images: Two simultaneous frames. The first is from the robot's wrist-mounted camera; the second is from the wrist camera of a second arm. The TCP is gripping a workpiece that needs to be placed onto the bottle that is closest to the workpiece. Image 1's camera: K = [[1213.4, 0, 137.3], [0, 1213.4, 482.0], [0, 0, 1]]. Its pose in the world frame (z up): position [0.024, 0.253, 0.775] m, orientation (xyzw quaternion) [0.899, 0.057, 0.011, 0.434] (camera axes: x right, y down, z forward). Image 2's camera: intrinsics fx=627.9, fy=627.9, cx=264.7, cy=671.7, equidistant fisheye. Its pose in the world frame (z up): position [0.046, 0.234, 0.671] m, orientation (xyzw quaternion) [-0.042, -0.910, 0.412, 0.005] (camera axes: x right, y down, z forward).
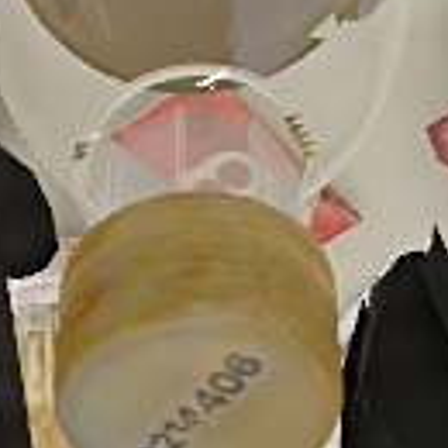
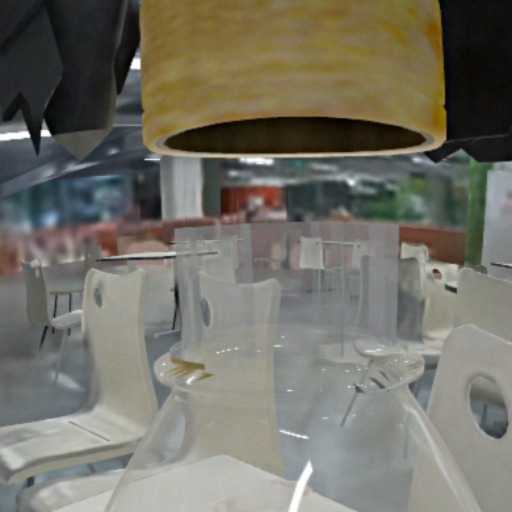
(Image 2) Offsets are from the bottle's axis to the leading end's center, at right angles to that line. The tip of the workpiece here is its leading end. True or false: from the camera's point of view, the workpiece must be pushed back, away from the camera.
True

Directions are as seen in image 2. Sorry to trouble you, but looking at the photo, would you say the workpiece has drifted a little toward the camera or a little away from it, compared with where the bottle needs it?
toward

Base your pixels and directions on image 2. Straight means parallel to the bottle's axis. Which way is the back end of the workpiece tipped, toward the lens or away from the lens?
Away from the lens
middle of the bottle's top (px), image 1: (199, 264)
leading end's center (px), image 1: (196, 296)
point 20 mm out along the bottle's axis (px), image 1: (199, 395)
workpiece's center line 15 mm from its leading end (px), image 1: (197, 403)
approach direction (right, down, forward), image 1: [0.03, -0.78, 0.62]
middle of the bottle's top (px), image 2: (284, 221)
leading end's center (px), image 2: (294, 141)
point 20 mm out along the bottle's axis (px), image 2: (280, 49)
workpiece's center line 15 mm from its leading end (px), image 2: (289, 11)
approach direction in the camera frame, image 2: [0.03, 0.75, 0.66]
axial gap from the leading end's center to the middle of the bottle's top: 8.8 mm
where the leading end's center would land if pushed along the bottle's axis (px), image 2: (296, 221)
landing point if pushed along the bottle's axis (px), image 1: (196, 241)

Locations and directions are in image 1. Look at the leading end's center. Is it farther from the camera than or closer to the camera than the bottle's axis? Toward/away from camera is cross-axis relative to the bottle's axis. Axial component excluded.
closer

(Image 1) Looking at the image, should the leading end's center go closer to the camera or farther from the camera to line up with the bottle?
farther

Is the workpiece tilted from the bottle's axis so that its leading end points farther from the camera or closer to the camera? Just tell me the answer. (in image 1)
closer

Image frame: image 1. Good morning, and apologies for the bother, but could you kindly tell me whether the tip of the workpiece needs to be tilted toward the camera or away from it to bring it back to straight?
Away
